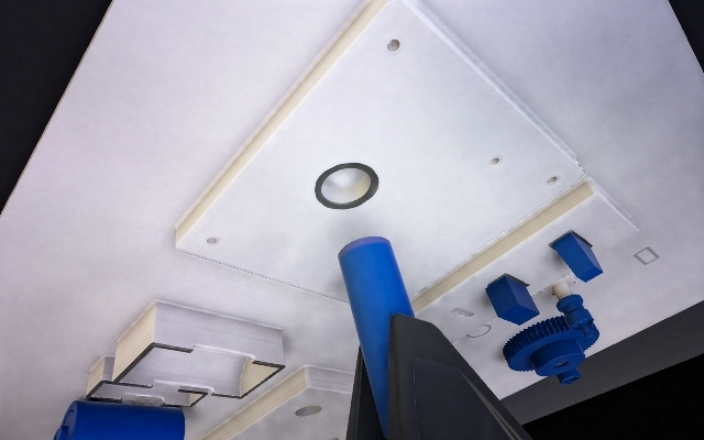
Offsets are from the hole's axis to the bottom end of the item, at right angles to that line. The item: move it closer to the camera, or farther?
Farther
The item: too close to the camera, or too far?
Too close
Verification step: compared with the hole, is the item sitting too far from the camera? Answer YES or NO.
NO
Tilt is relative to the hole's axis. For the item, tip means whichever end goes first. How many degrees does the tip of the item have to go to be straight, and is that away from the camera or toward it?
9°, away from the camera
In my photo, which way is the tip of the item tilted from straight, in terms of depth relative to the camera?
Toward the camera
